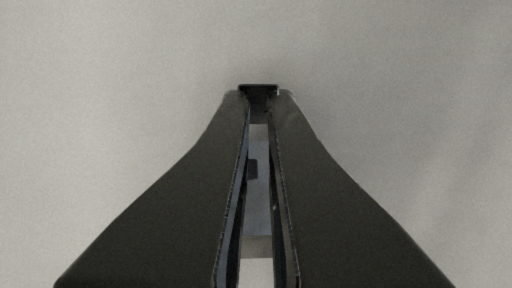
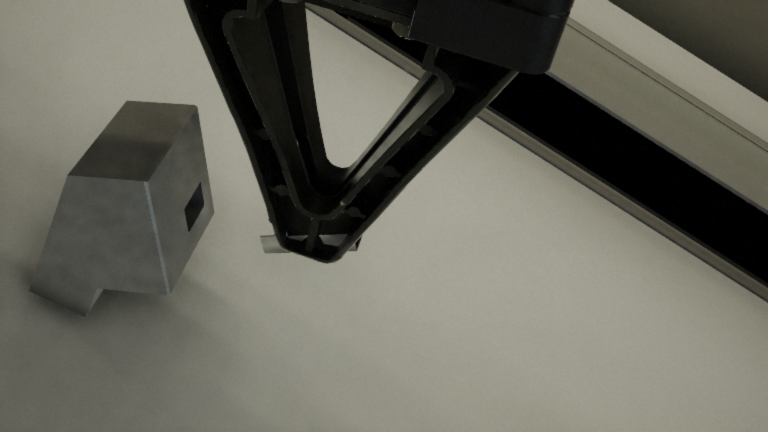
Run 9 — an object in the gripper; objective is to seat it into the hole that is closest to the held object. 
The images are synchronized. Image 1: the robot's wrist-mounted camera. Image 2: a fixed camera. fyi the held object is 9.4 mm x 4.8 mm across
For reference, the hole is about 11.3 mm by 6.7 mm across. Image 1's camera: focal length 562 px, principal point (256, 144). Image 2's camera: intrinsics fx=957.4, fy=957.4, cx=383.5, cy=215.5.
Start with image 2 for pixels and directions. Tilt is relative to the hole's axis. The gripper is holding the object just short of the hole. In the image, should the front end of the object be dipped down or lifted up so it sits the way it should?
up
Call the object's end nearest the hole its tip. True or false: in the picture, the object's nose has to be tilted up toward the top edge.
True
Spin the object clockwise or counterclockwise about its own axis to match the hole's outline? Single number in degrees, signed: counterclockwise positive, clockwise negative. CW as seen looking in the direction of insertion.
2
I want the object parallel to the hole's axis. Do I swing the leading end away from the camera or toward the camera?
toward
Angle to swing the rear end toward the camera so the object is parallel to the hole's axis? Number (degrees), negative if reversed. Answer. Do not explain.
-6
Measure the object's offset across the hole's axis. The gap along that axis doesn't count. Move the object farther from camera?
Yes
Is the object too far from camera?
No
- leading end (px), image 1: (259, 131)
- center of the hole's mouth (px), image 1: (238, 169)
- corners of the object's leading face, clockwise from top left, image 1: (241, 122), (277, 122), (278, 139), (241, 139)
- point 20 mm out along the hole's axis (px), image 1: (233, 132)
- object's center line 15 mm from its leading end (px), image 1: (258, 105)
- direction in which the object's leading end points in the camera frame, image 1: [0.02, 0.38, 0.92]
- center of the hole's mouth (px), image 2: (194, 207)
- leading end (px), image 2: (268, 233)
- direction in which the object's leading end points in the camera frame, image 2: [-0.97, 0.03, 0.25]
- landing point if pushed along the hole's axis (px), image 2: (184, 226)
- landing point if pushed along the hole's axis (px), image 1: (261, 167)
